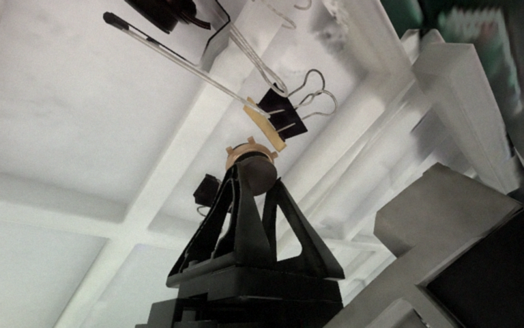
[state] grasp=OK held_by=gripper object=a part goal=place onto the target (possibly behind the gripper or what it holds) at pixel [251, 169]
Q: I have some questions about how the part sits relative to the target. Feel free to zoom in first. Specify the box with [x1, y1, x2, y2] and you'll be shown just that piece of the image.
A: [190, 120, 290, 220]
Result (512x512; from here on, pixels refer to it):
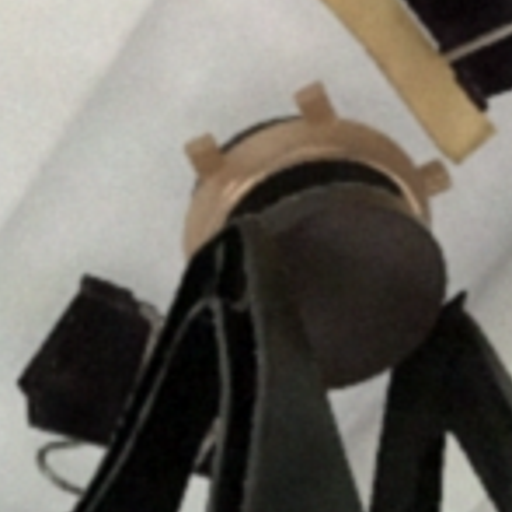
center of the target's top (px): (317, 251)
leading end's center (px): (327, 278)
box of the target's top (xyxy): [196, 144, 430, 347]
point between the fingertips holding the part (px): (340, 284)
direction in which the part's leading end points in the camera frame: [-0.30, -0.54, 0.79]
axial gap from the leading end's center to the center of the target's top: 10.0 mm
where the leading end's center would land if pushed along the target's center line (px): (311, 242)
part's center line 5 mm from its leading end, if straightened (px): (336, 297)

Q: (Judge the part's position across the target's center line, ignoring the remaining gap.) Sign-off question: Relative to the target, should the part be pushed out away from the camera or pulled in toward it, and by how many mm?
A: Out away from the camera, 2.3 mm

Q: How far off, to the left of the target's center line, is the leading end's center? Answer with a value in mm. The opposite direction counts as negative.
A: 0.3
